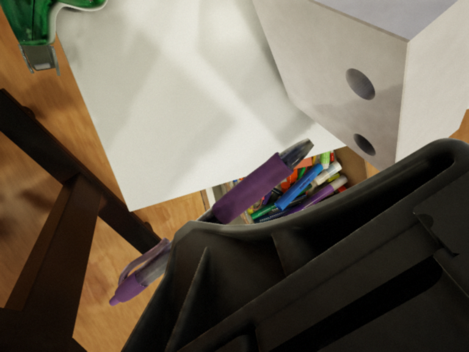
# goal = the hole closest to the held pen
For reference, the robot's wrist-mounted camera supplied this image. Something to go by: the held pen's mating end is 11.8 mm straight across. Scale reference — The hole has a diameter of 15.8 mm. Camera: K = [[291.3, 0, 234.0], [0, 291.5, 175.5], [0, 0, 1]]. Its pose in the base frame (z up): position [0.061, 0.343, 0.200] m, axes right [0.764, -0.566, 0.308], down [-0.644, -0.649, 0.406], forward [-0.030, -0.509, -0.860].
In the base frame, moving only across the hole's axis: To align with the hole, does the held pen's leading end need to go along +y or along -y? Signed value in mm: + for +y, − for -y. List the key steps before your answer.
Move toward the bottom of the picture ≈ -5.0 mm, along [0.00, -0.83, 0.56]
Move to the far side ≈ -3.1 mm, along [0.00, -0.56, -0.83]
y: -5.0 × -0.83 + -3.1 × -0.56 = 5.9 mm
Final answer: +5.9
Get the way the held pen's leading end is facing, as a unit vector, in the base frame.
[0.96, 0.15, 0.25]
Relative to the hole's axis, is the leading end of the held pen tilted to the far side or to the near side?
Near side
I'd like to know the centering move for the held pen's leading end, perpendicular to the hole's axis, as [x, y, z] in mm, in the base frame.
[0.0, 5.9, -0.2]
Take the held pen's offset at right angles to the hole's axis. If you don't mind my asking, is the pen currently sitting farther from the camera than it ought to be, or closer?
farther
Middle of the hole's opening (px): [359, 84]
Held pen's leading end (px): [311, 141]
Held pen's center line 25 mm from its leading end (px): [266, 177]
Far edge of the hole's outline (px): [353, 90]
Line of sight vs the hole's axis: 64°
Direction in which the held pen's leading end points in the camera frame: [0.72, -0.61, -0.32]
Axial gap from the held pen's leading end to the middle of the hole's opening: 29.0 mm
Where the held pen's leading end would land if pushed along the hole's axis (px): [365, 96]
